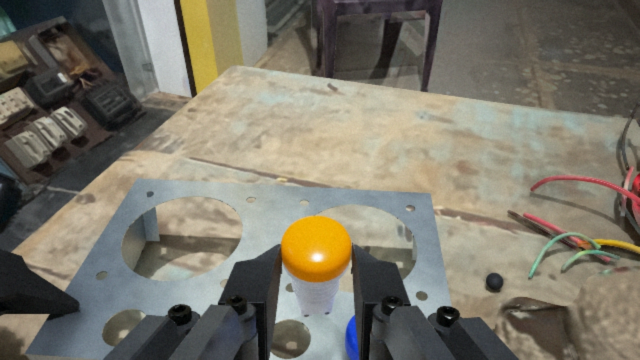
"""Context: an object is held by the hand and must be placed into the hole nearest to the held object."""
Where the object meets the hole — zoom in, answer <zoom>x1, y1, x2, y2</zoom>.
<zoom>220, 170, 410, 360</zoom>
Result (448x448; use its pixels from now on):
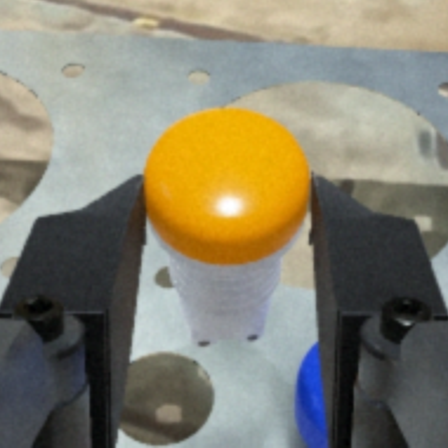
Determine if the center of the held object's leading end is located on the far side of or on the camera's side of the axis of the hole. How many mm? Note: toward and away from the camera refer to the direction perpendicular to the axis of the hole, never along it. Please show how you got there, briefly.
Lower end at (223, 321), hole at (162, 397)
Gap along the axis ≈ 23.0 mm
Pushed straight in, it lands at (224, 388)
Its miss has a component of 5.2 px away from the camera
Scale that way ≈ 4.33 px/mm
Offset = 5.2 / 4.33 = 1.2 mm
Answer: 1.2 mm to the far side
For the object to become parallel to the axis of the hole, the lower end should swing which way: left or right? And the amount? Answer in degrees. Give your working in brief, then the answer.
Lower end at (223, 321)
50 mm back along its center line: (227, 160)
If it were straight, that would be at (223, 135)
The difference has a component of 2.2 px right
At about 6.15 px/mm, that's 2.2 / 6.15 = 0.4 mm
Its tail end leans asin(0.4 / 50) = 0° that way
Answer: 0°
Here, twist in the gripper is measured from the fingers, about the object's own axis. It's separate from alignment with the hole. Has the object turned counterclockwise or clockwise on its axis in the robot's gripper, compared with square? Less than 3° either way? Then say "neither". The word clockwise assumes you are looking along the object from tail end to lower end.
counterclockwise
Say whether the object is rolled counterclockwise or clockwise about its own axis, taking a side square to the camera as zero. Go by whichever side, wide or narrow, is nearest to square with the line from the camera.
counterclockwise
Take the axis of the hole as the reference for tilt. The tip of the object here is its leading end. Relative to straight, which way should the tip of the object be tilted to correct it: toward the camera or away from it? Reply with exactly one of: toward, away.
toward
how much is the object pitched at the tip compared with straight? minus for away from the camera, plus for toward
-6°
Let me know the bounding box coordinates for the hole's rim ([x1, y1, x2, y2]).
[109, 352, 214, 445]
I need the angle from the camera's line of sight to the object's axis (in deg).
30
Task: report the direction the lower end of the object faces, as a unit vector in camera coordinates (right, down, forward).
[-0.02, 0.71, 0.70]
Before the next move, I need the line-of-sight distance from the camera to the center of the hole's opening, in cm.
23.0 cm
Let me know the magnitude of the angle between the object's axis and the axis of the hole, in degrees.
6
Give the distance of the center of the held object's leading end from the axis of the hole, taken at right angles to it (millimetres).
12.9
